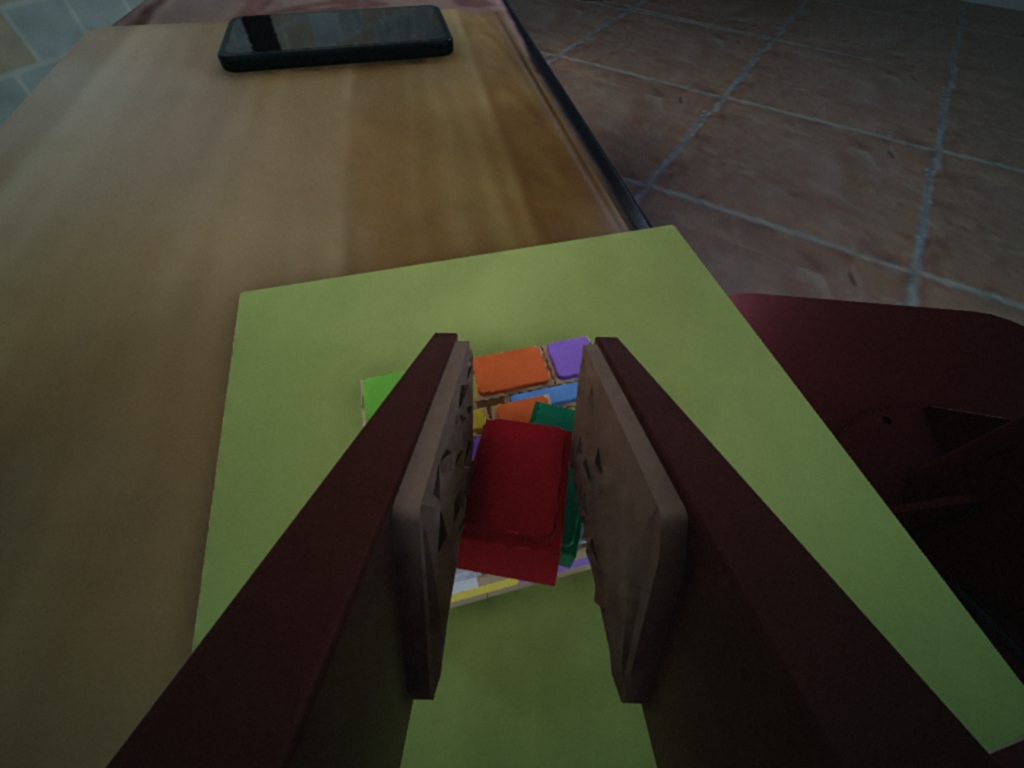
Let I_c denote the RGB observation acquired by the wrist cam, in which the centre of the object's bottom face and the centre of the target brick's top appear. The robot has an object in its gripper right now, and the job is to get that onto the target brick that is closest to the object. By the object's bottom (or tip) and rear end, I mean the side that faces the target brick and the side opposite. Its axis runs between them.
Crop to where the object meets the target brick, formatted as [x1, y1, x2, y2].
[190, 238, 720, 768]
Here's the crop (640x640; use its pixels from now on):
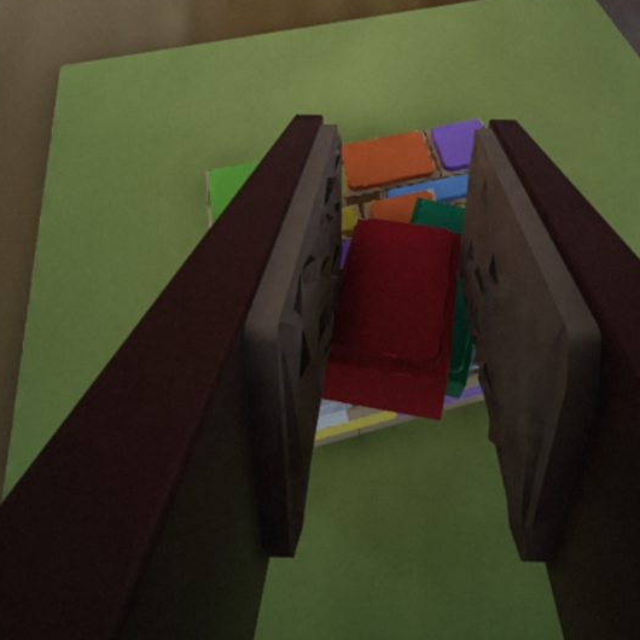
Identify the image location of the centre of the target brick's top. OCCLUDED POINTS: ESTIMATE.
[440, 276]
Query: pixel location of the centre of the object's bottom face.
[394, 329]
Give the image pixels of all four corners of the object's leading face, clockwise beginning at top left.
[359, 259], [455, 273], [440, 420], [319, 398]
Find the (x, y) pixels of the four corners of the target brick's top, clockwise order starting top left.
[421, 196], [494, 214], [462, 374], [376, 349]
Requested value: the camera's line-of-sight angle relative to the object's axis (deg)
33 deg
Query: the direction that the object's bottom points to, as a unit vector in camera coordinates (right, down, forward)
[-0.01, 0.76, 0.65]
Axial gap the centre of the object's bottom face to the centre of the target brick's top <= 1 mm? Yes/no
no
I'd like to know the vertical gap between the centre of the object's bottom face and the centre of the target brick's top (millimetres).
8.5 mm
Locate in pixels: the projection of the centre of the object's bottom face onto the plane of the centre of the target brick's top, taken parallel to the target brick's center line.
[393, 347]
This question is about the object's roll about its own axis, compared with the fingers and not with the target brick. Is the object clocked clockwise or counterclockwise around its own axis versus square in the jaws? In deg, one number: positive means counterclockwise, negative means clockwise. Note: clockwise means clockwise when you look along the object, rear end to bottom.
-9
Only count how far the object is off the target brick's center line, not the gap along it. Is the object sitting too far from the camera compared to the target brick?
No
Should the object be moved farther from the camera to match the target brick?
Yes
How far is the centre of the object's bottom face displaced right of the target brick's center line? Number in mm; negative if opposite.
-5.7
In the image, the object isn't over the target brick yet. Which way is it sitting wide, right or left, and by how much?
Left, 5.7 mm
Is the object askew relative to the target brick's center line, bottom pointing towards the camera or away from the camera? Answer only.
towards
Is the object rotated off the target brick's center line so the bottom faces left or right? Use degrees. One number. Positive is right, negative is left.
3
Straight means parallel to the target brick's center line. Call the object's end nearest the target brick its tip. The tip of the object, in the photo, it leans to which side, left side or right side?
right
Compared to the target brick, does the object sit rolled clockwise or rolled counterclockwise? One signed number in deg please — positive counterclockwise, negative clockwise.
6
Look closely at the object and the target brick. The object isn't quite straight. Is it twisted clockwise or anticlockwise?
anticlockwise
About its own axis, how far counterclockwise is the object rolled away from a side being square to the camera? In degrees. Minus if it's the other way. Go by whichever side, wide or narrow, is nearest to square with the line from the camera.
-8
